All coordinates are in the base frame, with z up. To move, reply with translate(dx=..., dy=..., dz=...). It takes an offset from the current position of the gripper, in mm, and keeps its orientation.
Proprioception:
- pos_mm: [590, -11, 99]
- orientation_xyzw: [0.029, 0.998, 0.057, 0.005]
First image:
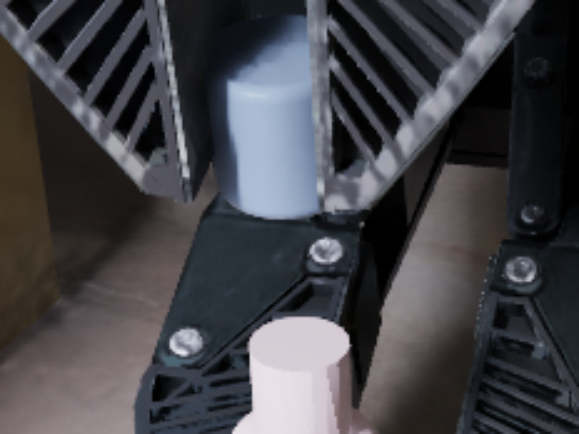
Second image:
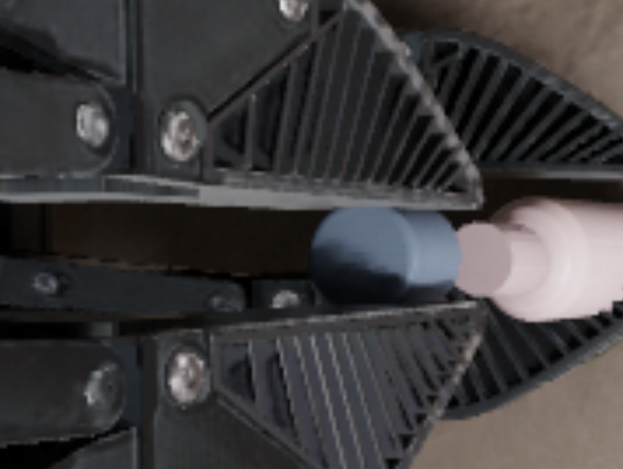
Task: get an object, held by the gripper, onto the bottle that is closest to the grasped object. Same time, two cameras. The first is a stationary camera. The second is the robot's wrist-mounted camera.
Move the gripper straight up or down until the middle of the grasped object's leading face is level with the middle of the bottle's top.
translate(dx=0, dy=0, dz=-22)
